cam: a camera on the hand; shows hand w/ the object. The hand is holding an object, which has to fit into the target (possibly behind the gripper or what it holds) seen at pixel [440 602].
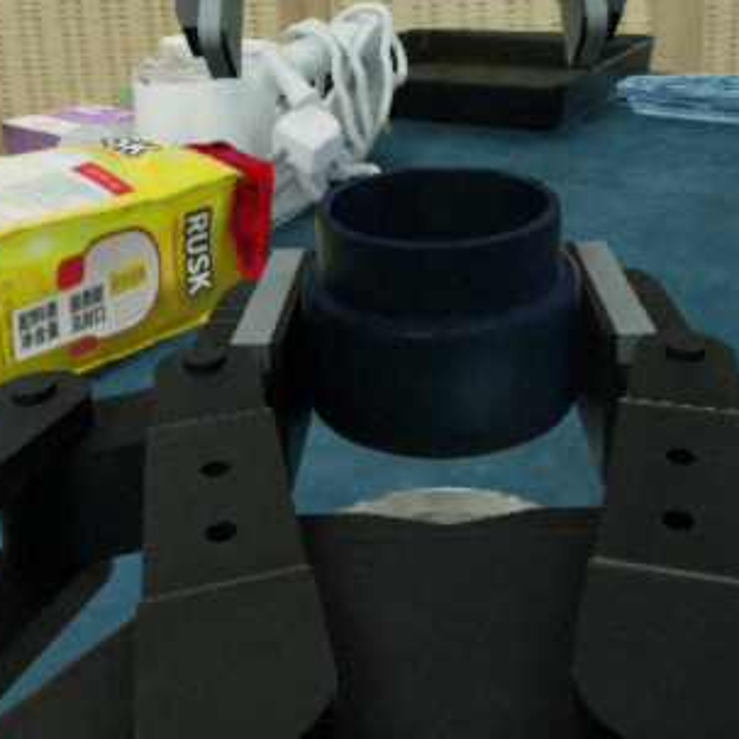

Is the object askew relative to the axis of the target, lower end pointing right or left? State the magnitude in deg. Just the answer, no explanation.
0.1° left

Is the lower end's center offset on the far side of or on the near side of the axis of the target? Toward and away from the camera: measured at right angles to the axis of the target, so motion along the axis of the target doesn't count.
far side

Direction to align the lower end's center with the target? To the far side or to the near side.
near side

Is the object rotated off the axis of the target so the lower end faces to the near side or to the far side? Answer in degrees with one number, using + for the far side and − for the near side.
+1.0

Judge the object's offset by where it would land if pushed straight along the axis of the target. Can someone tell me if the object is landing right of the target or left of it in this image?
It's landing right of it.
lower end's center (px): (443, 388)
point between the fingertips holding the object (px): (441, 312)
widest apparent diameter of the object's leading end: 266 px
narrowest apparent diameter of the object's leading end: 139 px
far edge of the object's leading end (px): (441, 328)
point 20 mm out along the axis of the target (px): (436, 477)
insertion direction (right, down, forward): [0.03, 0.96, 0.26]
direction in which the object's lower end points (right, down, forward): [0.03, 0.96, 0.28]
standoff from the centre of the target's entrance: 21.5 mm
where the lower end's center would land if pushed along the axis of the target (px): (446, 508)
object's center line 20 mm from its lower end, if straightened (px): (439, 269)
